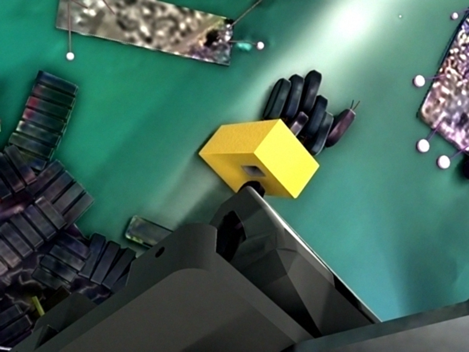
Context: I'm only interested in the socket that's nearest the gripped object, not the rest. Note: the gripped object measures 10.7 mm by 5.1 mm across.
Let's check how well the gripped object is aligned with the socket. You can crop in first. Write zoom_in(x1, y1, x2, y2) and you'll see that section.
zoom_in(220, 130, 320, 230)
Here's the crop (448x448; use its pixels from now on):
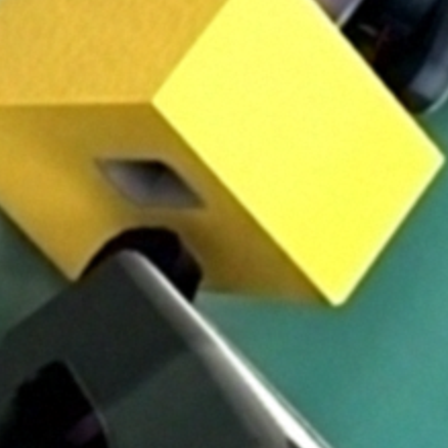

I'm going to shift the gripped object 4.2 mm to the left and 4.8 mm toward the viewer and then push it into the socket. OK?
Not yet. Tilt the gripped object's rear end 3° to the left and 2° away from the viewer, pivoting on its leading end. Twist it 7° anticlockwise, as seen from its rear end. Then make that move, and slide it straight in.

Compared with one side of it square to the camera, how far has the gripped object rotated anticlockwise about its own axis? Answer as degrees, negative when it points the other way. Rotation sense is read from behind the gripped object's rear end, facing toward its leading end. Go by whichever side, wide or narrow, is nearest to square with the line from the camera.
-36

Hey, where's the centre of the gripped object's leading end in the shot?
x=169, y=238

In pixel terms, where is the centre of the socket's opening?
x=149, y=183

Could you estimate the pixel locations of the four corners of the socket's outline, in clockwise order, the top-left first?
x=92, y=159, x=165, y=161, x=207, y=207, x=133, y=204

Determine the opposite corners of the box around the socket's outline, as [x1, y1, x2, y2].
[92, 159, 207, 207]

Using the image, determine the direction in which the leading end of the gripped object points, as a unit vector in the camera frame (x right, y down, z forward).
[0.53, -0.77, 0.37]

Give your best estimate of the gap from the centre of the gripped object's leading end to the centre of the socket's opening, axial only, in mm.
1.1

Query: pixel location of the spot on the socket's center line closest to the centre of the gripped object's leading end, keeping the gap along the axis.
x=141, y=193

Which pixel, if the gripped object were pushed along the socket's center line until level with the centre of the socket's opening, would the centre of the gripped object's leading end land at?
x=176, y=228

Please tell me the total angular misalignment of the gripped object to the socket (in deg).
4
